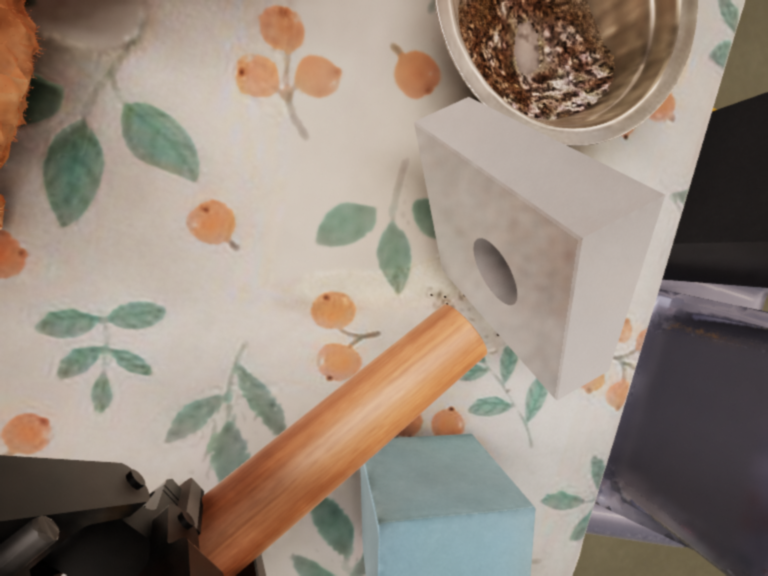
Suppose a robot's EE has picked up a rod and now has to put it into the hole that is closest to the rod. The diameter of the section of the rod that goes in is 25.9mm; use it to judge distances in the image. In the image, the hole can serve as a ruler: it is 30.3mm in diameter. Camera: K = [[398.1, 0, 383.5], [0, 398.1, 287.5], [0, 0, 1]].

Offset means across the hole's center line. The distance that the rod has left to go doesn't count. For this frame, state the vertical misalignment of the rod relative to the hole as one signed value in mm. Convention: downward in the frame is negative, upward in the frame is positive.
-14 mm

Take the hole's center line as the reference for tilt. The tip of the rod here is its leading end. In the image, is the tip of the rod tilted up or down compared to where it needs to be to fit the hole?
up

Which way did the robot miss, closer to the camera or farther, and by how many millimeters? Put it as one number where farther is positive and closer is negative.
-2 mm
